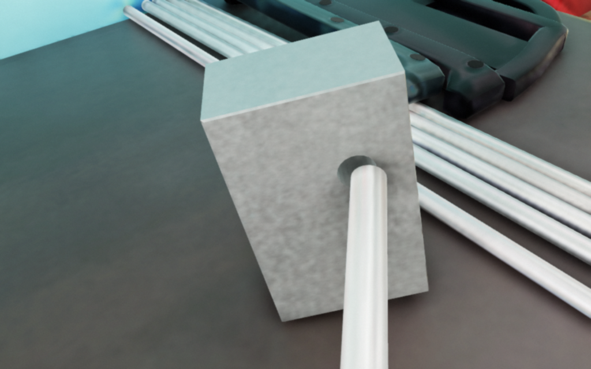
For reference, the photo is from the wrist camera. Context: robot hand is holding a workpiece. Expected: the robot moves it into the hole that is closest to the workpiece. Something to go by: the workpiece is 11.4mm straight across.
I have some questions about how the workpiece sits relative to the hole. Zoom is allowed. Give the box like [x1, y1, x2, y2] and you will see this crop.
[270, 130, 450, 310]
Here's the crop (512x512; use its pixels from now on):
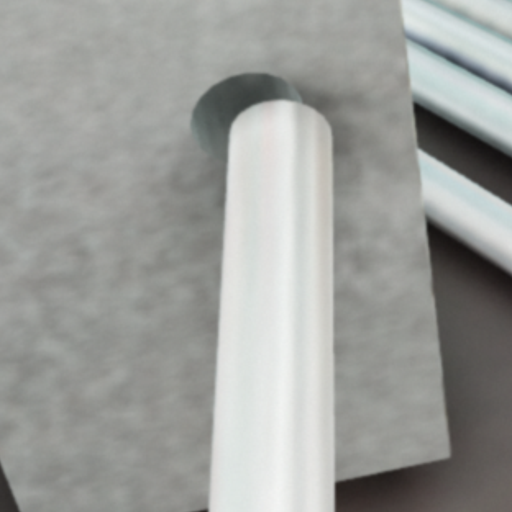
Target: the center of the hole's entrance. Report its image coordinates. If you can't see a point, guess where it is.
(247, 118)
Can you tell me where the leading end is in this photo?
(280, 135)
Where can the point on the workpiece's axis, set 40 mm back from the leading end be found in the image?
(273, 433)
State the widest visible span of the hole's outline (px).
115 px
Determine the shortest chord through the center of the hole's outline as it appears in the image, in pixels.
87 px
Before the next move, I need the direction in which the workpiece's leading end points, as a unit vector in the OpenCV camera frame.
[0.11, -0.73, 0.68]
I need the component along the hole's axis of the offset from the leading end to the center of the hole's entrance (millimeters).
3.7 mm
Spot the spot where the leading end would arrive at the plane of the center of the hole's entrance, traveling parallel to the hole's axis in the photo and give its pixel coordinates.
(274, 115)
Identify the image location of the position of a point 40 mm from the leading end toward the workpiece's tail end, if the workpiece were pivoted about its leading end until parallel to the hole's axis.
(361, 399)
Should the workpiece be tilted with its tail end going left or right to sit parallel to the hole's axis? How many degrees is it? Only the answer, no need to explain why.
right, 13 degrees
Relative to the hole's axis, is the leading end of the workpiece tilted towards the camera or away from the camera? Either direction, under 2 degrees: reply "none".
towards
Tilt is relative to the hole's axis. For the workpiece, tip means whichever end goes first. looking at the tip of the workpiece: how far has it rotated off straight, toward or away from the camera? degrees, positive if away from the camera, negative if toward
-4°
